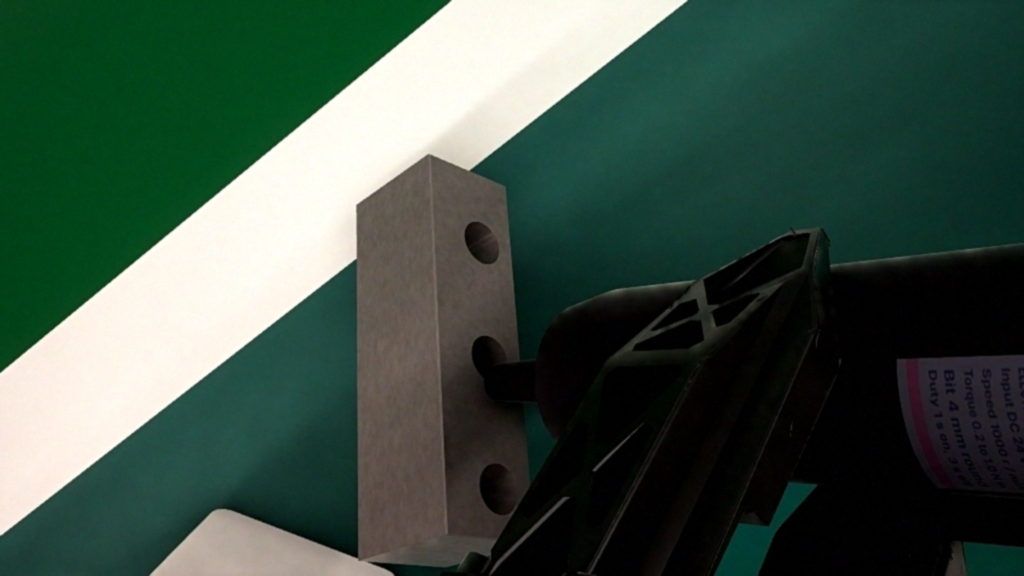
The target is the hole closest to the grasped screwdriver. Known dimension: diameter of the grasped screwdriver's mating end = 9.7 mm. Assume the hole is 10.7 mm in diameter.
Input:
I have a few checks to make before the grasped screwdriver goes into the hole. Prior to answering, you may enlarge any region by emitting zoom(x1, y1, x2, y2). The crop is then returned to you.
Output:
zoom(430, 300, 620, 490)
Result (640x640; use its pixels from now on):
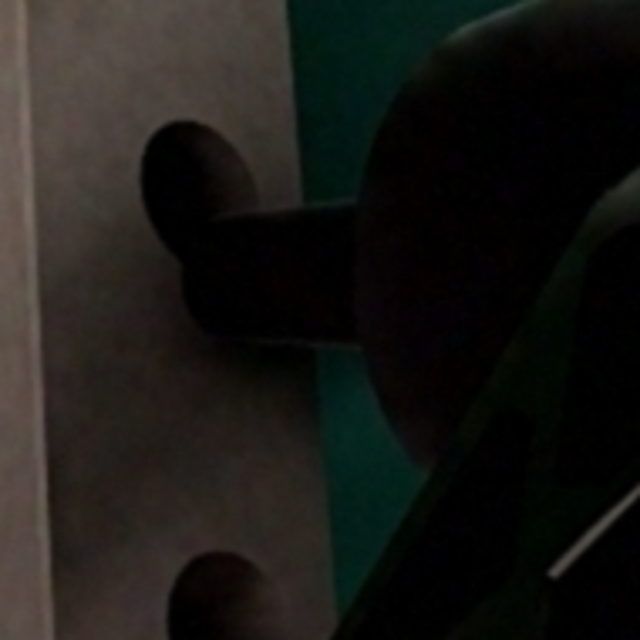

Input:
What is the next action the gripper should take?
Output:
Tilt the grasped screwdriver's tail end 14.5 deg toward the top of the picture and 7.9 deg further from the camera, pivoting on its leading end. Shift the grasped screwdriver 0.0053 m toward the top of the picture and 0.0023 m further from the camera. Then guide it straight in.
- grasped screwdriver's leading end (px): [227, 276]
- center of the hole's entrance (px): [202, 198]
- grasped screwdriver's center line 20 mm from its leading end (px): [452, 271]
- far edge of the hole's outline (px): [252, 176]
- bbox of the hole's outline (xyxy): [139, 120, 262, 277]
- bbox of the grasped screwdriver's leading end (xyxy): [179, 212, 274, 340]
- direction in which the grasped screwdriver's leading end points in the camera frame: [-0.68, 0.09, 0.73]
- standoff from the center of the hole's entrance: 0.0014 m
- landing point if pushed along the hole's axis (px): [213, 282]
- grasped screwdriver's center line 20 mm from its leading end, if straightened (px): [452, 178]
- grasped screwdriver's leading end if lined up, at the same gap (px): [216, 191]
